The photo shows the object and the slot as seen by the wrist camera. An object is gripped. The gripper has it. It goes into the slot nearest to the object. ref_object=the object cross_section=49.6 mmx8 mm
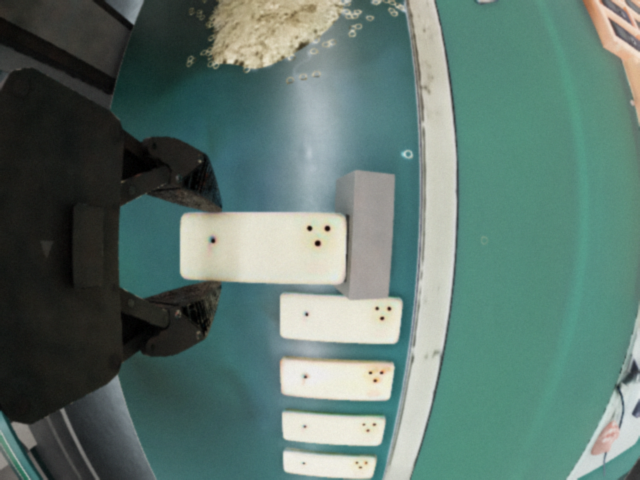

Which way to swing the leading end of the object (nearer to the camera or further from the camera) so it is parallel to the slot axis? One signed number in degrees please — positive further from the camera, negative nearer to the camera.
12
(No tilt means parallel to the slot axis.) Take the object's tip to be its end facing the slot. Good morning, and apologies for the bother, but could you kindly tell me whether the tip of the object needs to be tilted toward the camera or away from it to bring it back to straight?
Away
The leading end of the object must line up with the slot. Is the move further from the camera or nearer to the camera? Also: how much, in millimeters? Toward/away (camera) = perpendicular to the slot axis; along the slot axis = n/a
Can't tell exactly from this view: somewhere between 1.0 mm further and 11.0 mm further. I'd look again from closer, or from another side.
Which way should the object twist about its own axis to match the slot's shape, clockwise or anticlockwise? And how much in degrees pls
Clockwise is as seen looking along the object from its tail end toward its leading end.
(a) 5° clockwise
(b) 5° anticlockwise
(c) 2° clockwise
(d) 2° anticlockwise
a
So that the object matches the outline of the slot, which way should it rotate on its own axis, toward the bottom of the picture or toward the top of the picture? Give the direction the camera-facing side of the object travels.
Down
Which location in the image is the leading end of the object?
[345, 248]
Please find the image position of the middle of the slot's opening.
[346, 249]
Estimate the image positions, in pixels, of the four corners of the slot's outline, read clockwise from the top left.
[345, 214], [349, 214], [346, 284], [342, 281]
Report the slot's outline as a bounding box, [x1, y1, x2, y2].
[342, 214, 349, 284]
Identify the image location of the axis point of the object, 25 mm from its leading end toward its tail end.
[310, 248]
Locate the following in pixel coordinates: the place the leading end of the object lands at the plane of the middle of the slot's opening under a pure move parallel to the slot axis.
[349, 248]
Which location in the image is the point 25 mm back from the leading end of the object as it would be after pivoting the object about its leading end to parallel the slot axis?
[310, 248]
